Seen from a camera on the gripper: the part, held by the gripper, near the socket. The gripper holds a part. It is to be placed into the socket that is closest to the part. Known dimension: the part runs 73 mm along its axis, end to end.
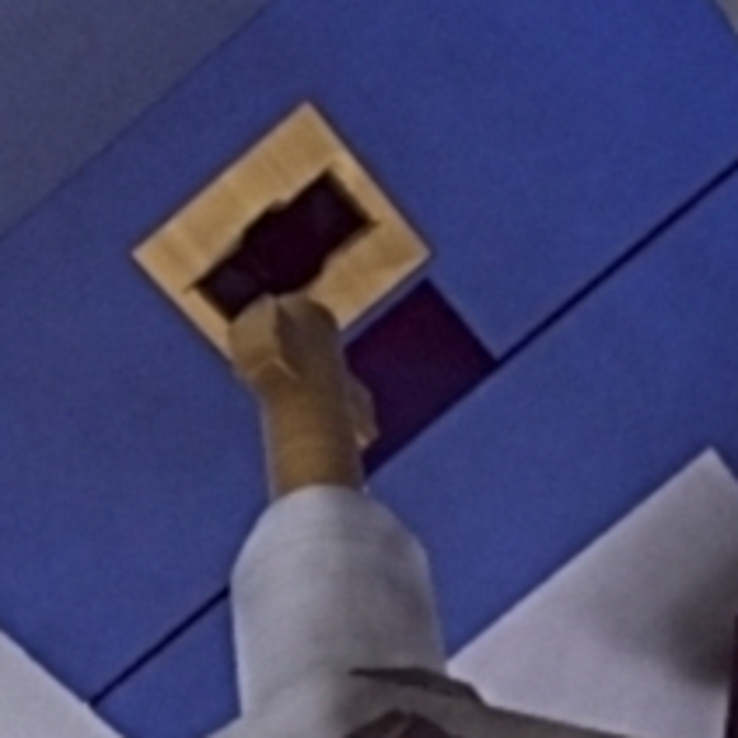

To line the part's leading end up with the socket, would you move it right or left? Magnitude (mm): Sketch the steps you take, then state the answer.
Leading end at (292, 309), socket at (285, 254)
Gap along the axis ≈ 18.0 mm
Pushed straight in, it lands at (218, 209)
Its miss has a component of 67.7 px left
Scale that way ≈ 12.49 px/mm
Offset = 67.7 / 12.49 = 5.4 mm
So: right, 5.4 mm
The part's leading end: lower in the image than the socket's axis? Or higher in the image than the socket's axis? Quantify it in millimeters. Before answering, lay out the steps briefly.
Leading end at (292, 309), socket at (285, 254)
Gap along the axis ≈ 18.0 mm
Pushed straight in, it lands at (218, 209)
Its miss has a component of 53.6 px up in the image
Scale that way ≈ 11.97 px/mm
Offset = 53.6 / 11.97 = 4.5 mm
So: higher, 4.5 mm
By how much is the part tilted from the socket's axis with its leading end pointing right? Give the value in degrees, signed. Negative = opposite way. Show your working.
Leading end at (292, 309)
30 mm back along its center line: (331, 593)
If it were straight, that would be at (452, 524)
The difference has a component of 112.2 px left
At about 15.93 px/mm, that's 112.2 / 15.93 = 7.0 mm
Its rear end leans asin(7.0 / 30) = 13° that way, so its leading end points right
So: 13
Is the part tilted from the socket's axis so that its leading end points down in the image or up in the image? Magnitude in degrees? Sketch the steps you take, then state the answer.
Leading end at (292, 309)
30 mm back along its center line: (331, 593)
If it were straight, that would be at (452, 524)
The difference has a component of 60.5 px down in the image
At about 14.16 px/mm, that's 60.5 / 14.16 = 4.3 mm
Its rear end leans asin(4.3 / 30) = 8° that way, so its leading end points up in the image
So: up, 8 deg
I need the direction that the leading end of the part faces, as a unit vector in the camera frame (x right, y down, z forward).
[-0.05, -0.65, 0.76]
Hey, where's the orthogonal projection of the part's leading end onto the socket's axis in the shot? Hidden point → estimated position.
(363, 356)
